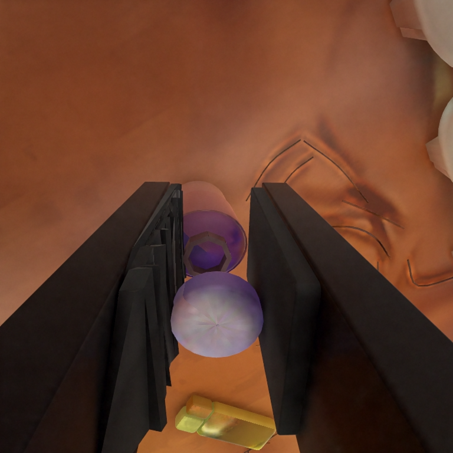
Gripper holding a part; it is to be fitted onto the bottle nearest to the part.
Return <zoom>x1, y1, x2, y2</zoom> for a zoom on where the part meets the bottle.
<zoom>170, 220, 330, 380</zoom>
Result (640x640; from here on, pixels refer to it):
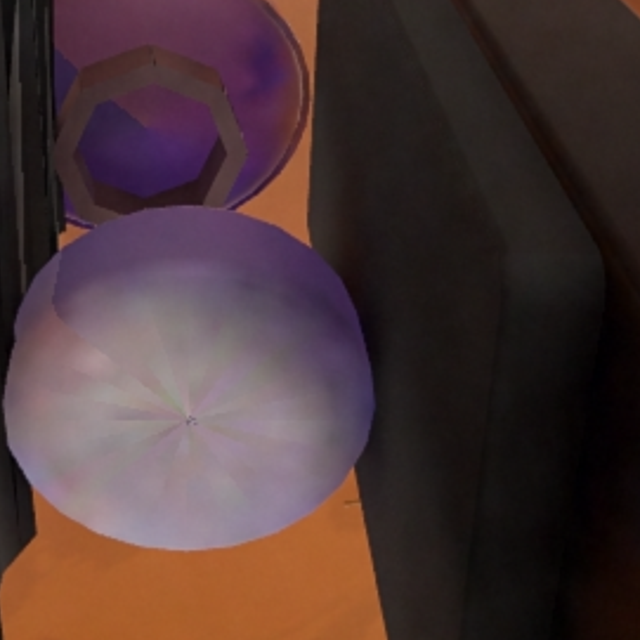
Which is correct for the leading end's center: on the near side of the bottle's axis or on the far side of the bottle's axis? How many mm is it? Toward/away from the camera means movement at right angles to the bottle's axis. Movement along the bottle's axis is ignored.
0 mm
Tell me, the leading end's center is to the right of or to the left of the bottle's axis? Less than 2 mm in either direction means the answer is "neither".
neither
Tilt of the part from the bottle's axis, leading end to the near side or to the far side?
far side
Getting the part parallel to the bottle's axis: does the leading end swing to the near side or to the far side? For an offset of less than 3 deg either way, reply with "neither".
near side
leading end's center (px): (188, 335)
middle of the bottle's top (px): (150, 155)
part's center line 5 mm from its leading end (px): (189, 390)
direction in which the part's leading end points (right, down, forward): [-0.04, -0.28, 0.96]
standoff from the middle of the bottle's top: 21 mm
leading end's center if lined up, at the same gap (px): (179, 333)
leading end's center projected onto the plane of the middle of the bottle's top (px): (157, 157)
